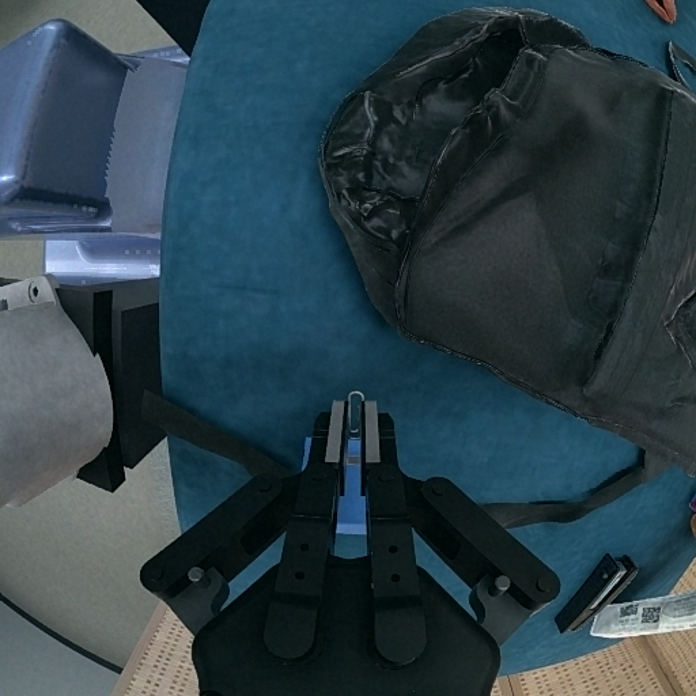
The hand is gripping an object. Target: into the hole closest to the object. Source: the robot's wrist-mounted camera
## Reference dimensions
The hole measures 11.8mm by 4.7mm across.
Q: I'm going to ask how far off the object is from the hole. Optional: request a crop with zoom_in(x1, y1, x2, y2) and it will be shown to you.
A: zoom_in(300, 380, 440, 520)
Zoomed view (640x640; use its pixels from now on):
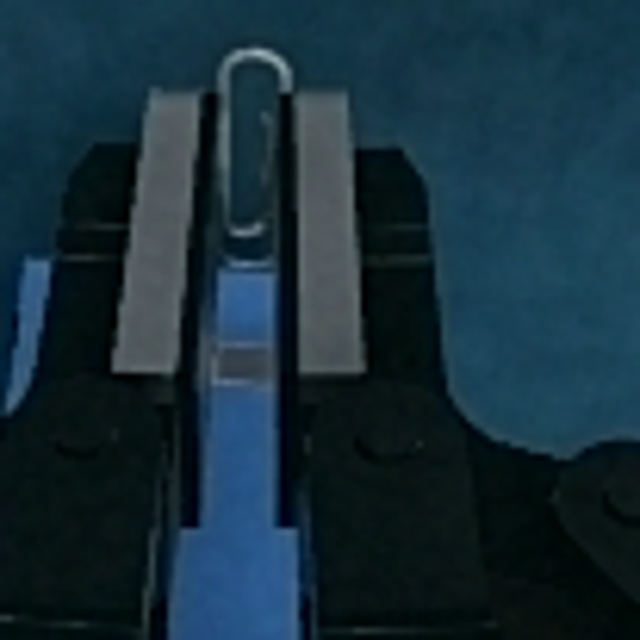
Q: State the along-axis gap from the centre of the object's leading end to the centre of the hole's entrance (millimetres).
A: 28.1 mm
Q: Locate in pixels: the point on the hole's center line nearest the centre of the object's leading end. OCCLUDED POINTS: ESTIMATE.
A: (270, 254)
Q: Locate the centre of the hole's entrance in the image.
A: (261, 365)
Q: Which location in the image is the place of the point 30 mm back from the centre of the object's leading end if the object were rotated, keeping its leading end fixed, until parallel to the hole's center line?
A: (257, 109)
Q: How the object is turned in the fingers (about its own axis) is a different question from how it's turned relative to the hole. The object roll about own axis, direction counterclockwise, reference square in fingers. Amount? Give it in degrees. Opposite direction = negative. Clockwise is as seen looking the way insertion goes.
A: 0
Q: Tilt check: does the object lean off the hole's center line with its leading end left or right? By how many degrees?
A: Right, 2°
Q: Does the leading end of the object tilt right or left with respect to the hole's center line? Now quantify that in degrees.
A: Right, 2°
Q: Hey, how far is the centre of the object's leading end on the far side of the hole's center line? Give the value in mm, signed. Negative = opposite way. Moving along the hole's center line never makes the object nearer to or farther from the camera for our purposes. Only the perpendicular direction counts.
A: -1.9
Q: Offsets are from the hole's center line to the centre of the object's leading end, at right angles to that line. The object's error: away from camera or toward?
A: Toward the camera.
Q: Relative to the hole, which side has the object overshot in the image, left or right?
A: Left
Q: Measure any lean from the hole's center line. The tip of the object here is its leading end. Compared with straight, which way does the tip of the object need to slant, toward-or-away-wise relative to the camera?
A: Away from the camera
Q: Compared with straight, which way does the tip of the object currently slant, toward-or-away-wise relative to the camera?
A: Toward the camera
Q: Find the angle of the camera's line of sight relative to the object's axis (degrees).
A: 43°
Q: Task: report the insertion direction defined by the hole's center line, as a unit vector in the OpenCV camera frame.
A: [-0.01, 0.69, 0.72]
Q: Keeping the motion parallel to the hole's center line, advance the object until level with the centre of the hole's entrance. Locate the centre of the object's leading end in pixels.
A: (242, 378)
